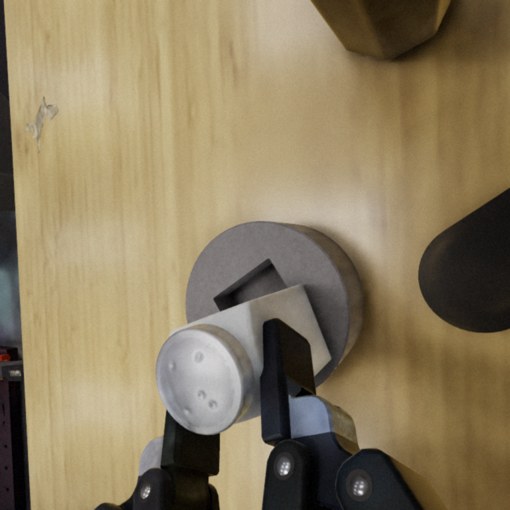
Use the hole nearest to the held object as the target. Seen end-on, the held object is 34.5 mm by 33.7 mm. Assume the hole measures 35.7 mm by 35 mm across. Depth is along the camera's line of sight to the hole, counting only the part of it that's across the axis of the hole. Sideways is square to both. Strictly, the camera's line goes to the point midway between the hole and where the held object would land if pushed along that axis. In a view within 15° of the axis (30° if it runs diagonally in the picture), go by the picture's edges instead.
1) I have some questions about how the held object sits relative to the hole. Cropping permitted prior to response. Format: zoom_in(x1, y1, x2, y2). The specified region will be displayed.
zoom_in(160, 100, 460, 400)
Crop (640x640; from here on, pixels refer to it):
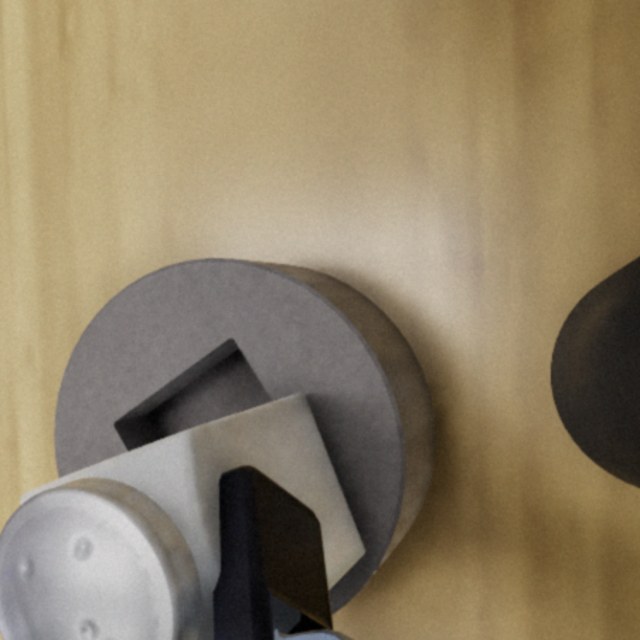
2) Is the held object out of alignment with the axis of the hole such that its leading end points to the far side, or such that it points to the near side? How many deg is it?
Near side, 1°
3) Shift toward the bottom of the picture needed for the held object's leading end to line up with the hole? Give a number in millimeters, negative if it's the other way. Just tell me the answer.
-12.8
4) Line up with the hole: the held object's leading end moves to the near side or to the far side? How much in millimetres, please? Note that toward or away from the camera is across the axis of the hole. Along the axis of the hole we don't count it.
Far side, 6.4 mm
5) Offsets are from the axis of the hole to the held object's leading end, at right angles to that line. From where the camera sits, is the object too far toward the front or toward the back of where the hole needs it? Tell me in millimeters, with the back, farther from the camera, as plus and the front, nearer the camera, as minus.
-6.4 mm
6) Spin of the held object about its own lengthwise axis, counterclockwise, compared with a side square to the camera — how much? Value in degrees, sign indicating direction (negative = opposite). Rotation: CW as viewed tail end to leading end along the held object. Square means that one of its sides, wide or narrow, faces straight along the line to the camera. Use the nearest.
-10
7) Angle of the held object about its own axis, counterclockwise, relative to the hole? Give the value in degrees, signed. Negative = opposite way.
-12
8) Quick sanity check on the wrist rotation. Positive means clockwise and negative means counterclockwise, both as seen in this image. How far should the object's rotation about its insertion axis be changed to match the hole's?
-12°
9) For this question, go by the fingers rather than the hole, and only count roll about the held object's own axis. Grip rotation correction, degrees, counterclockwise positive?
+2°
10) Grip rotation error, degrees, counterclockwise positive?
-2°
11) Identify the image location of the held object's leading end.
(261, 495)
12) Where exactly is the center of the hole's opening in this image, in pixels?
(211, 451)
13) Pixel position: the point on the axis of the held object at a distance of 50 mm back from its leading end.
(135, 568)
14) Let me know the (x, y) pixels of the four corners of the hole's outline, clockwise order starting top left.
(112, 423), (232, 336), (322, 482), (191, 561)
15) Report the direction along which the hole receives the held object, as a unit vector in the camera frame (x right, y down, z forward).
[0.43, -0.04, 0.90]
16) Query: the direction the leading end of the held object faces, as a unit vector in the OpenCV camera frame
[0.45, -0.05, 0.89]
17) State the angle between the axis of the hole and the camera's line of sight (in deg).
27°
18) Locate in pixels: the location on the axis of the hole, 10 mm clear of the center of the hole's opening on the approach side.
(190, 459)
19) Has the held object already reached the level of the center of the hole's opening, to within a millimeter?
Yes
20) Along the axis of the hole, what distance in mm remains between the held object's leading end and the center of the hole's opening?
0.4 mm
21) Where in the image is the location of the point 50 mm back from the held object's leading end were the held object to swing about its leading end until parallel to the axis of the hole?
(141, 566)
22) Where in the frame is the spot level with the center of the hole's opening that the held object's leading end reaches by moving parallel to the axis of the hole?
(262, 494)
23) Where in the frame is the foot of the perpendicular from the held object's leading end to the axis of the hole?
(210, 451)
